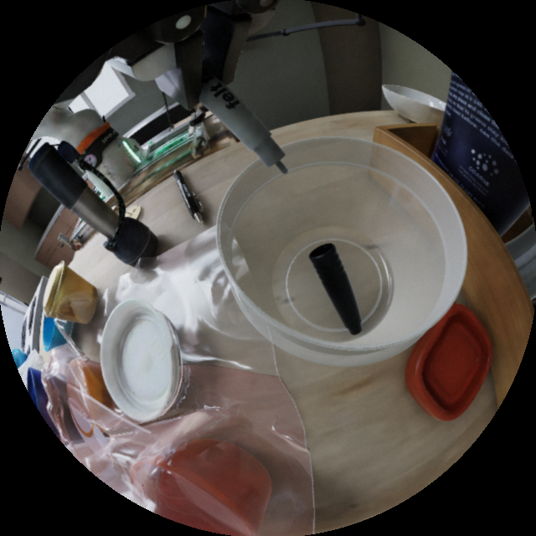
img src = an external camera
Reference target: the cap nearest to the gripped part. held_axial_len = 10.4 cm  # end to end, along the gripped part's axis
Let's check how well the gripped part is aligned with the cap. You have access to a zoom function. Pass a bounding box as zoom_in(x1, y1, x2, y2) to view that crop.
zoom_in(200, 80, 390, 270)
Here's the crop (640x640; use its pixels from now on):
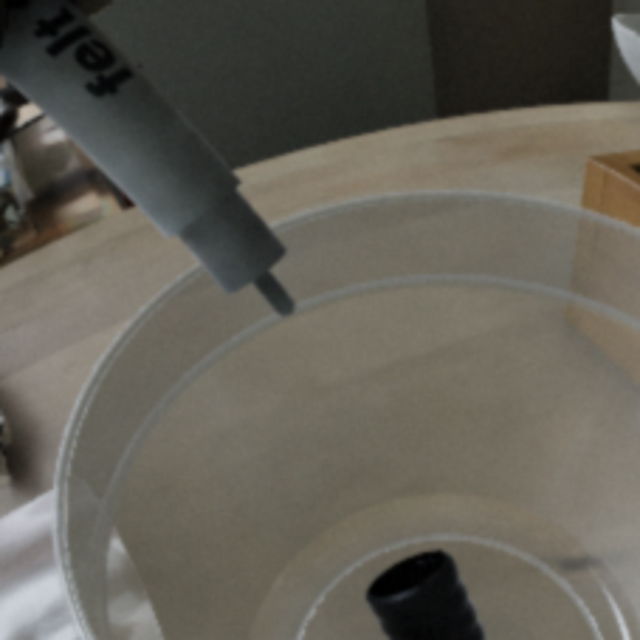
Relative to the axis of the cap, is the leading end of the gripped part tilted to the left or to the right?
right
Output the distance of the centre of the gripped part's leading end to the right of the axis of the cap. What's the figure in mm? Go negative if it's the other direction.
2.8
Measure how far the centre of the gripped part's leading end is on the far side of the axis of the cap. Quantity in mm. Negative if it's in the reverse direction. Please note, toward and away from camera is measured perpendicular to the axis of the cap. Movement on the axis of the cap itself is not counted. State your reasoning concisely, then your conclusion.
Leading end at (291, 314), cap at (407, 573)
Gap along the axis ≈ 35.1 mm
Pushed straight in, it lands at (421, 554)
Its miss has a component of 10.6 px further from the camera
Scale that way ≈ 2.45 px/mm
Offset = 10.6 / 2.45 = 4.3 mm
Final answer: 4.3
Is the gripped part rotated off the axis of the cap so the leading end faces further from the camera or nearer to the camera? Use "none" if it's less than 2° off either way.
further
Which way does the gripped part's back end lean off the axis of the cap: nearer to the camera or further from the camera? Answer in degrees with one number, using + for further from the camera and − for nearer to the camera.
-22
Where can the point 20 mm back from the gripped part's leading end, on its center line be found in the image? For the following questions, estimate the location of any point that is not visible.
(187, 190)
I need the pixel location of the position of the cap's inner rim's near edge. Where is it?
(413, 587)
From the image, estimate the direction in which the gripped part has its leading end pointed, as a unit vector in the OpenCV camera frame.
[0.62, 0.56, 0.55]
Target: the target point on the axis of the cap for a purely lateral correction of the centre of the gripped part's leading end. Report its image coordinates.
(269, 322)
